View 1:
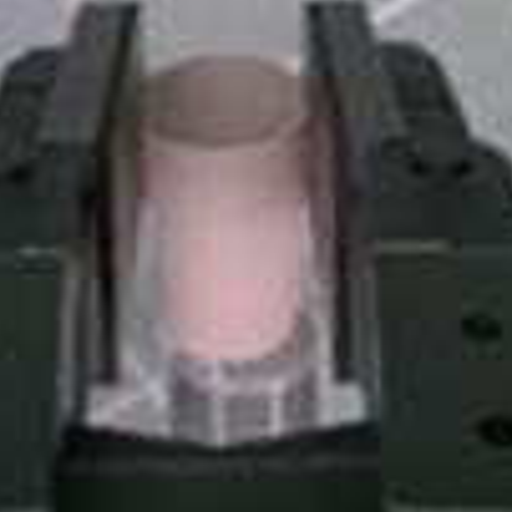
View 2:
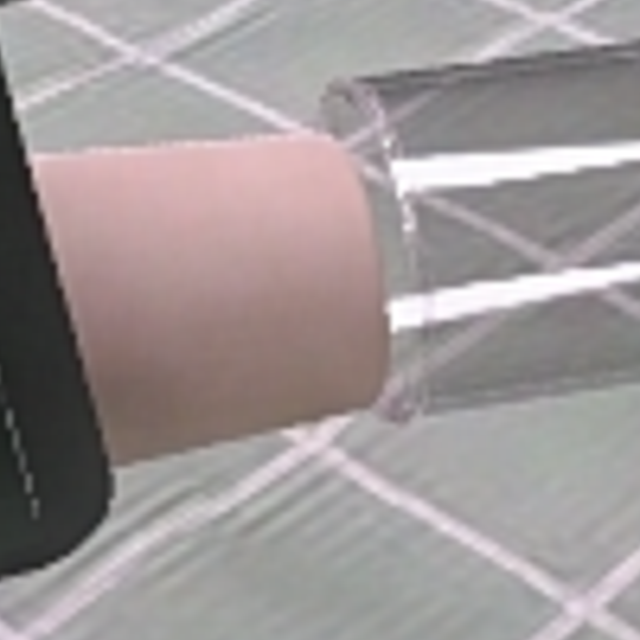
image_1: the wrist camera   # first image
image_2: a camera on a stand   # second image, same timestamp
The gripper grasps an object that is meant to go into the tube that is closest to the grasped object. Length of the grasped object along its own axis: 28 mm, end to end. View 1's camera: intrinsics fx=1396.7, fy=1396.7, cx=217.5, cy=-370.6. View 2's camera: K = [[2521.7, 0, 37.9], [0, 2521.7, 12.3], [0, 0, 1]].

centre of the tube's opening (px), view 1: (244, 318)
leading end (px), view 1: (228, 314)
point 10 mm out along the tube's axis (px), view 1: (242, 244)
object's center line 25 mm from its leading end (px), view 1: (224, 120)
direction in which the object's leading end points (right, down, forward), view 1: [0.02, 0.97, 0.25]
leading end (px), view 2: (353, 269)
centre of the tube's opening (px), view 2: (359, 251)
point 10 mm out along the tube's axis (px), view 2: (185, 276)
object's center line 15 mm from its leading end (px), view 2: (87, 309)
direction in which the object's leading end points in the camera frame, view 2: [0.98, -0.14, 0.12]
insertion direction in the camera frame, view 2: [0.98, -0.12, 0.13]
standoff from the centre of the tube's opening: 0.9 mm
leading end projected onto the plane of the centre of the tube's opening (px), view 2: (368, 266)
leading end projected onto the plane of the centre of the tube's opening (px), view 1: (228, 320)

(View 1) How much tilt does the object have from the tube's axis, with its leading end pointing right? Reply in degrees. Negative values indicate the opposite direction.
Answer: 0

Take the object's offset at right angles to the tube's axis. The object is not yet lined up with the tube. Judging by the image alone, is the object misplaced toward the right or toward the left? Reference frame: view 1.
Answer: Toward the left

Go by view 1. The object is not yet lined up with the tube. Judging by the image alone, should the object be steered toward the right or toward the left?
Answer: Toward the right

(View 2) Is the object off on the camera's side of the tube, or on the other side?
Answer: the camera's side

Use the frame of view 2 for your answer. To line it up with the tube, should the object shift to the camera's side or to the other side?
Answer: the other side
